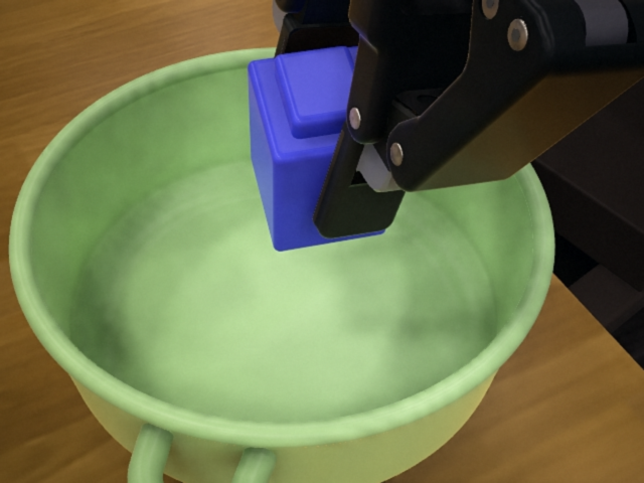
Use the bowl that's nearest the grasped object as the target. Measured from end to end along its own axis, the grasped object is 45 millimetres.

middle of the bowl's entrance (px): (284, 204)
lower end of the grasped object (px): (316, 196)
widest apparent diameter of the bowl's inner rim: 512 px
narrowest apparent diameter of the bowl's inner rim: 366 px
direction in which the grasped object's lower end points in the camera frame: [-0.04, 0.59, 0.81]
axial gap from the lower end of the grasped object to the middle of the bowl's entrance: 4.4 mm
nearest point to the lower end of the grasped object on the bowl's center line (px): (283, 193)
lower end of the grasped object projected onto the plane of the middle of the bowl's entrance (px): (316, 206)

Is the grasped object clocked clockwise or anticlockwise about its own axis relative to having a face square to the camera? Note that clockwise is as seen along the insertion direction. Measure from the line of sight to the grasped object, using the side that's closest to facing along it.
anticlockwise

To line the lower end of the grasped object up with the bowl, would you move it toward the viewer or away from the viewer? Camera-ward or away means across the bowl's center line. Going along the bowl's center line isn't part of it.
away

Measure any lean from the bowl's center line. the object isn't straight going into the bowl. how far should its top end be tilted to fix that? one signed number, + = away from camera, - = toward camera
+7°

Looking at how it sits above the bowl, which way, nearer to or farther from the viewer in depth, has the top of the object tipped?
Toward the viewer

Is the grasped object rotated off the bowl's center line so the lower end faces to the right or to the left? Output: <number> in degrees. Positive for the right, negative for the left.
-1

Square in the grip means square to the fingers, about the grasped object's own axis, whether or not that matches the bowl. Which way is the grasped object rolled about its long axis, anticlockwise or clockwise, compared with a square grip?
clockwise
